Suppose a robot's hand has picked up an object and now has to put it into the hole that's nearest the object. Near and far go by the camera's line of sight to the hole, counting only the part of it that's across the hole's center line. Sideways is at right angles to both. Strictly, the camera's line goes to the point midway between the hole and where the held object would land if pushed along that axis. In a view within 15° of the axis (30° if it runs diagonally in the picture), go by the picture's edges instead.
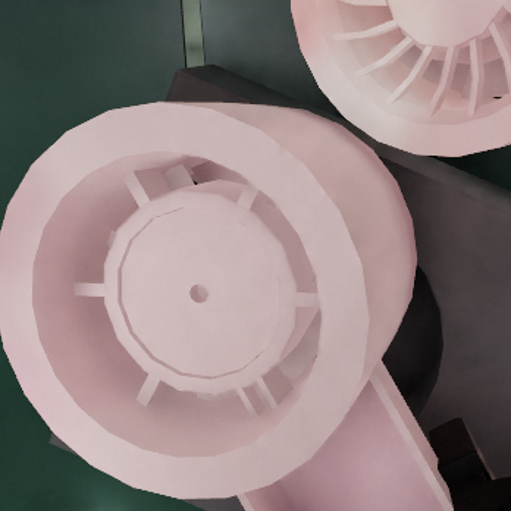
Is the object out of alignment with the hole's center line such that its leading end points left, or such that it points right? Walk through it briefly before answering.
Leading end at [271, 254]
30 mm back along its center line: [215, 284]
If it were straight, that would be at [240, 299]
The difference has a component of 28.8 px left
At about 5.89 px/mm, that's 28.8 / 5.89 = 4.9 mm
Its back end leans asin(4.9 / 30) = 9° that way, so its leading end points right
Final answer: Right

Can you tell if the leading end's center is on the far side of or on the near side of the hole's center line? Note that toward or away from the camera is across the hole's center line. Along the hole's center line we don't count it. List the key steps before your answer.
Leading end at [271, 254], hole at [298, 340]
Gap along the axis ≈ 8.3 mm
Pushed straight in, it lands at [278, 244]
Its miss has a component of 76.0 px to the near side
Scale that way ≈ 4.32 px/mm
Offset = 76.0 / 4.32 = 17.6 mm
Final answer: Near side

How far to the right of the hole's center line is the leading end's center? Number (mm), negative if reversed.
-13.6

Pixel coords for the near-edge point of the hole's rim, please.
[365, 216]

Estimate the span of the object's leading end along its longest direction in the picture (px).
293

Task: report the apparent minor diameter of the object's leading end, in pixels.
273

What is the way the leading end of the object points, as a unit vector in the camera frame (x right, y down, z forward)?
[0.26, -0.18, 0.95]

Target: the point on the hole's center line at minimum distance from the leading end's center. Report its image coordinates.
[292, 354]
